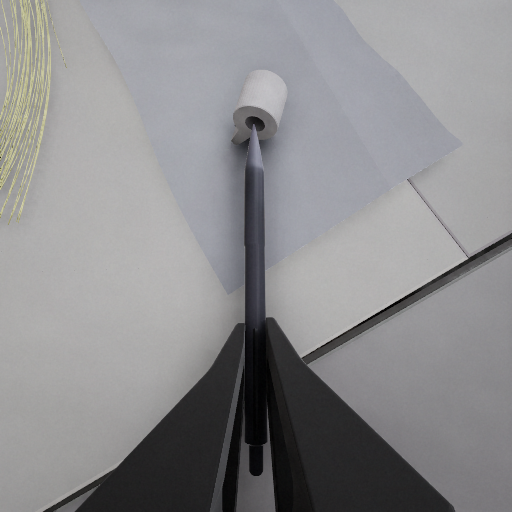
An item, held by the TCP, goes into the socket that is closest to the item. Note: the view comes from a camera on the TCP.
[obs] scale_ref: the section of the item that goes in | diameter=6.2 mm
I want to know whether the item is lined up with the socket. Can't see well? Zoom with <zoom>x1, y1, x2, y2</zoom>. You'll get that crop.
<zoom>190, 90, 290, 190</zoom>
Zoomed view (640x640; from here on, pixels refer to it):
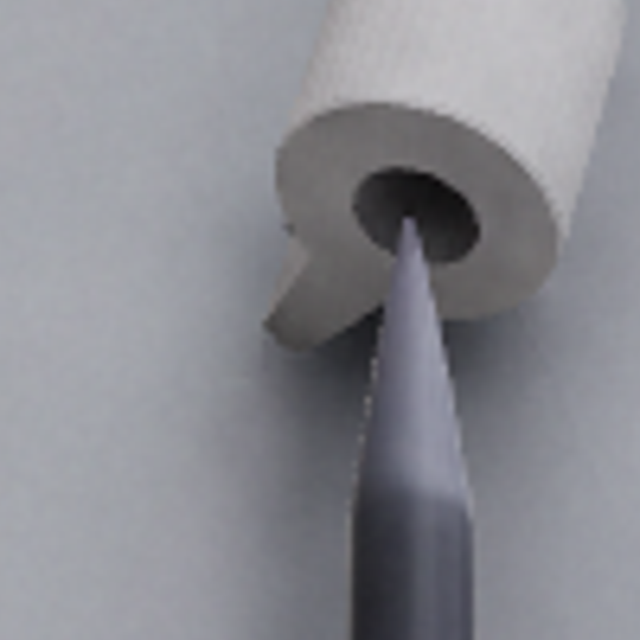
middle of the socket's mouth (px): (416, 218)
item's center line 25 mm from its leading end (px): (411, 519)

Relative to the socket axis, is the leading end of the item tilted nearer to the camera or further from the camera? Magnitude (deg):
further, 3°

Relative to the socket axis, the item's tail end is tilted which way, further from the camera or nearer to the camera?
nearer
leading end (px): (408, 220)
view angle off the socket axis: 52°

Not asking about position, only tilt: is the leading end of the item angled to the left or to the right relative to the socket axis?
left

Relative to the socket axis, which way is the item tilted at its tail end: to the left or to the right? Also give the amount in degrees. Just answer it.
right, 15°
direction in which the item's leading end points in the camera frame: [-0.01, -0.96, 0.27]
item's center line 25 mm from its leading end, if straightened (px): (318, 509)
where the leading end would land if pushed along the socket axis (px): (415, 199)

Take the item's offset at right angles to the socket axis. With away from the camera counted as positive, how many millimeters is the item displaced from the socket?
-1.9 mm

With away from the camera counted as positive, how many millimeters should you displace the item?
1.9 mm
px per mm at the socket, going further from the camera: 9.0
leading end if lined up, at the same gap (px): (409, 239)
